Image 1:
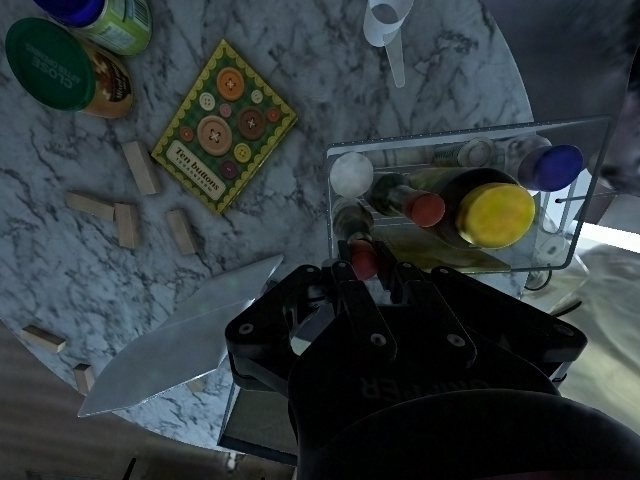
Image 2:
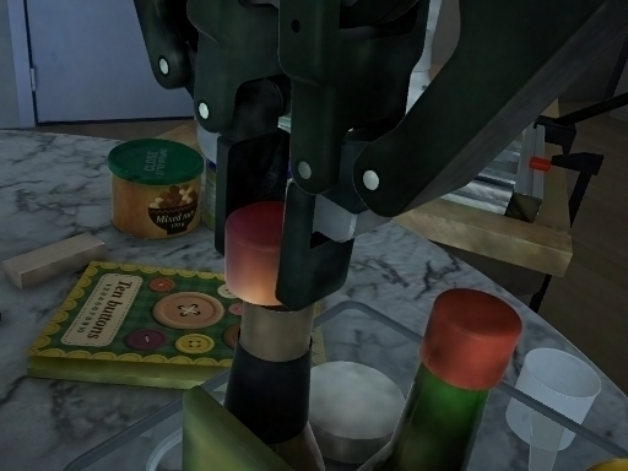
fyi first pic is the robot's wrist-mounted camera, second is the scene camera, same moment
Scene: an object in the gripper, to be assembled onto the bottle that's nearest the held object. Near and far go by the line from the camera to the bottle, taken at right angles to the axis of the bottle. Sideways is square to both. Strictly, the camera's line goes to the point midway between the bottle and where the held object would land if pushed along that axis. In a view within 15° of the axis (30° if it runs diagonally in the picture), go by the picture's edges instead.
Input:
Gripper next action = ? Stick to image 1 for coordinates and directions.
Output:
Tilt the object's back end 6° nearer to the camera, pivoting on its leading end. Move the object 4.2 mm to the right. Then push it straight on.
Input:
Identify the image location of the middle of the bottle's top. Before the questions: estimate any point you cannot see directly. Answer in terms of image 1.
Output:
[362, 250]
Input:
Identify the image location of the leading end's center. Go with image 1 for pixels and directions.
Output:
[358, 254]
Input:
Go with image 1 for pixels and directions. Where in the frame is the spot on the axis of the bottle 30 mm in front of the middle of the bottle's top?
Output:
[368, 266]
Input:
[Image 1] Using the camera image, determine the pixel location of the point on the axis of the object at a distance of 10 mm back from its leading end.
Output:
[360, 260]
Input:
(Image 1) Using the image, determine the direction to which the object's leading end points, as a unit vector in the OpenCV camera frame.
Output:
[0.01, -0.41, 0.91]
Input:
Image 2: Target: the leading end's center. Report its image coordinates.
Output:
[268, 278]
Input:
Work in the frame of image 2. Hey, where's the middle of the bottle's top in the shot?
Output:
[281, 290]
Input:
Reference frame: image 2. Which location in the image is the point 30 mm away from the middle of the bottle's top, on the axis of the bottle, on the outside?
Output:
[293, 196]
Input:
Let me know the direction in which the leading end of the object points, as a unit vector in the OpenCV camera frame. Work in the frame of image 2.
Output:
[-0.09, 0.83, 0.55]
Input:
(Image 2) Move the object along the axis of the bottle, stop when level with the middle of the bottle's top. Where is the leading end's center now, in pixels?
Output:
[267, 286]
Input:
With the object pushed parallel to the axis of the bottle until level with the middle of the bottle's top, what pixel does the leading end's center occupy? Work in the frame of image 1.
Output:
[357, 252]
